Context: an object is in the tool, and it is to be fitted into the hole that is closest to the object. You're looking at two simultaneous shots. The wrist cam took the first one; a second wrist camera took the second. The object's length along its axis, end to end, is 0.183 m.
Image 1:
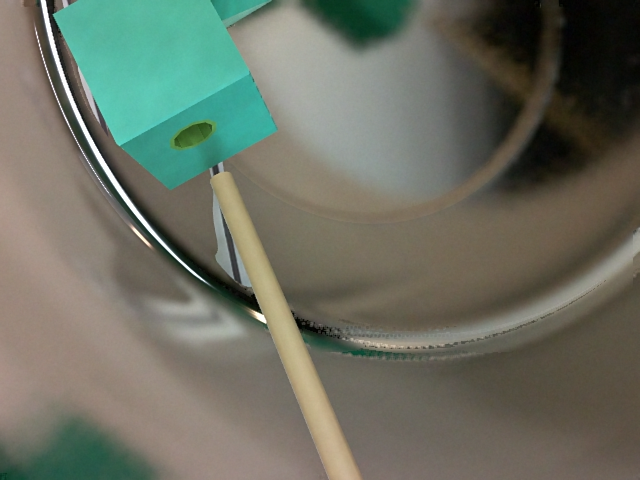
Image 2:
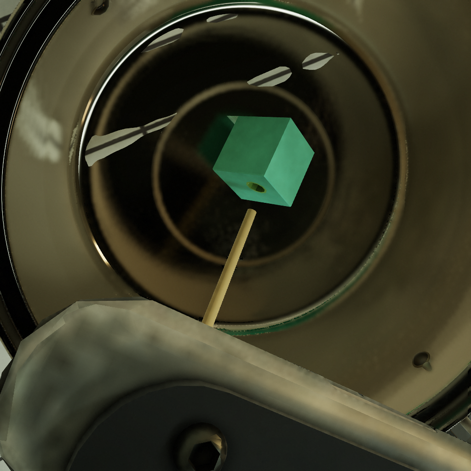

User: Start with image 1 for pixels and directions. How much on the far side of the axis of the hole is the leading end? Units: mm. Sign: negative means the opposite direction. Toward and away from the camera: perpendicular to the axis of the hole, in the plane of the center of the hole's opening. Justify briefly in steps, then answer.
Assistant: Image 1: leading end at [220, 178], hole at [193, 135]
Image 2: leading end at [252, 211], hole at [256, 187]
Let g be the gap along the axis, d the offset away from image 1's camera, and s the offset to the right in image 1
s ≈ 0.8 mm
In image 1 it looks 9.4 mm out along the axis: 0.9 g + 0.43 d = 9.4
In image 2 it looks 2.7 mm across the axis (right is positive): -0.82 d + 0.58 s = 2.7
Solving: g = 11.7 mm, d = -2.7 mm
Final answer: -2.7
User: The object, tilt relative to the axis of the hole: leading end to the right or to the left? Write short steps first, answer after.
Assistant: Leading end at [220, 178]
50 mm back along its center line: [324, 426]
If it were straight, that would be at [347, 418]
The difference has a component of 24.1 px to the left
At about 5.93 px/mm, that's 24.1 / 5.93 = 4.1 mm
Its back end leans asin(4.1 / 50) = 5° that way, so its leading end points to the right
Final answer: right
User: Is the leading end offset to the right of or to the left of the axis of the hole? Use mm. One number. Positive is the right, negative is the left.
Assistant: 0.8
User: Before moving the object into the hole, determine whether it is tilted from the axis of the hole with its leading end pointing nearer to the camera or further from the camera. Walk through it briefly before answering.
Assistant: If it were straight, the object would be seen about 69° from end-on
It's seen about 62° from end-on
Its back end leans 69 - 62 = 7° nearer to the camera, so its leading end points further from the camera
Final answer: further
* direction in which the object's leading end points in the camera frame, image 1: [-0.39, -0.85, 0.35]
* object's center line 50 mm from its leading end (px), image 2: [212, 311]
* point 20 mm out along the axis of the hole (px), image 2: [238, 225]
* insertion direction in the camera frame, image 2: [0.40, -0.88, 0.26]
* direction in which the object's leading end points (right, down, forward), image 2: [0.35, -0.86, 0.38]
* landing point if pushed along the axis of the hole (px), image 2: [262, 189]
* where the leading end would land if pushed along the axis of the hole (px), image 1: [194, 127]
